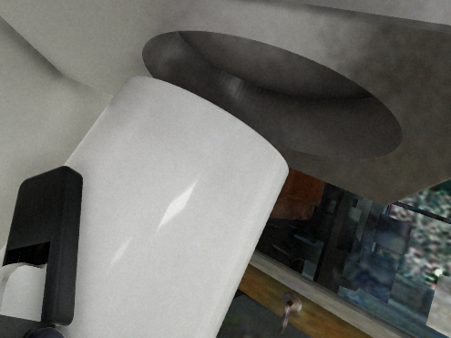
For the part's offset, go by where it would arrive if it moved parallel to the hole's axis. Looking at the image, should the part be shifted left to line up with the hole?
No
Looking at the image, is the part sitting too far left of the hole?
Yes
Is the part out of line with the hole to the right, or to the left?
left
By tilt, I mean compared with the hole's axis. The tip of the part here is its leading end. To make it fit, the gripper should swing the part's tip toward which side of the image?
Left
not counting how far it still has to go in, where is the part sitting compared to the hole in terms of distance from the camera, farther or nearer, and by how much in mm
farther, 25.7 mm
